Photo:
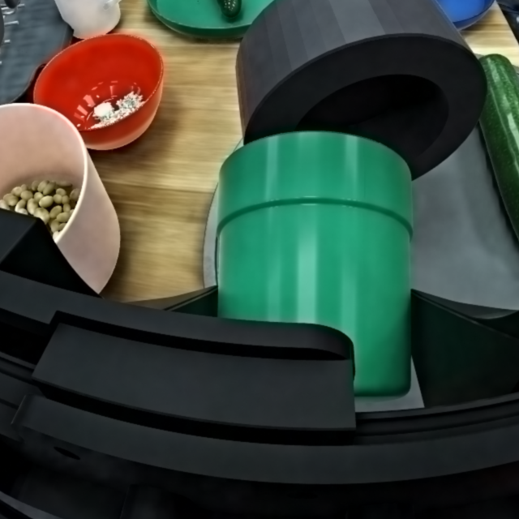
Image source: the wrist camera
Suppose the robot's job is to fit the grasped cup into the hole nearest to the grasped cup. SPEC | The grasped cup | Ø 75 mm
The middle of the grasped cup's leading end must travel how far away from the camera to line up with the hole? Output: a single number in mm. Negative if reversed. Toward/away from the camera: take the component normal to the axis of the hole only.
17
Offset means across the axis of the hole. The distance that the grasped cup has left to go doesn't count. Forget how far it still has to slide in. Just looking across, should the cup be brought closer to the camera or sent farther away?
farther away
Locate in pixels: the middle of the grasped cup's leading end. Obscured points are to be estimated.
[314, 186]
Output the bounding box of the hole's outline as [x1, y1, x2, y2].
[290, 74, 448, 181]
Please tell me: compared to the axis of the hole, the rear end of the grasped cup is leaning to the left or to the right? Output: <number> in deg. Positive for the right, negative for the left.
-11.9
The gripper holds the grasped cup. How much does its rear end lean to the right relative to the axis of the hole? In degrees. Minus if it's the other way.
-11.9
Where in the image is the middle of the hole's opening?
[372, 134]
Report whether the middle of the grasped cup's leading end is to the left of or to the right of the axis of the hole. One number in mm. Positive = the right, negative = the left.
-30
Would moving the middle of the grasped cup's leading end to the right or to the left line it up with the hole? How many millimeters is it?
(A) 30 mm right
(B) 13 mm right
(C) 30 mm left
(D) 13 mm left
A
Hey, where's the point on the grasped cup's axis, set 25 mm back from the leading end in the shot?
[314, 244]
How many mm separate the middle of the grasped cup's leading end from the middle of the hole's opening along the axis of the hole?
28 mm
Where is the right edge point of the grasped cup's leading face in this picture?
[410, 174]
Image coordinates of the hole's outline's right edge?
[448, 108]
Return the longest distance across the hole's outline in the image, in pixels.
165
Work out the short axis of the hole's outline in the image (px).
96
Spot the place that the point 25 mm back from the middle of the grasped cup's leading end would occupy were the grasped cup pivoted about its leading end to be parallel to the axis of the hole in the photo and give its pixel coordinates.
[328, 242]
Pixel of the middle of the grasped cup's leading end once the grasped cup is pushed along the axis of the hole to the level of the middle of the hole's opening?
[301, 132]
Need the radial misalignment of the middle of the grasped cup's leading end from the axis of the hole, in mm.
34
